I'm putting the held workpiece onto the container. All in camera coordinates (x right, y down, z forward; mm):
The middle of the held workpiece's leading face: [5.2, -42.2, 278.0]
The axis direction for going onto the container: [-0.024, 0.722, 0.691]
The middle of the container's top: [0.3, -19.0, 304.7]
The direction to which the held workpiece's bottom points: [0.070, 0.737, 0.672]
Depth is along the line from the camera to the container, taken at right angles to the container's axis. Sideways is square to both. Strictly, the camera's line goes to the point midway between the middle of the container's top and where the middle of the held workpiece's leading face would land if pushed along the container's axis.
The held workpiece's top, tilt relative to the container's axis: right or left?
Left
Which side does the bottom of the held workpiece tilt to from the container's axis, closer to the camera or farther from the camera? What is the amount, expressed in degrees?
Closer, 1°
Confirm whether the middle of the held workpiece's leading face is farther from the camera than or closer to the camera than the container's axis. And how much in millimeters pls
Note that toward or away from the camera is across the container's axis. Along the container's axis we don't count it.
Closer, 3.2 mm
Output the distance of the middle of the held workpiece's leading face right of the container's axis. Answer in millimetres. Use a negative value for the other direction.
4.1
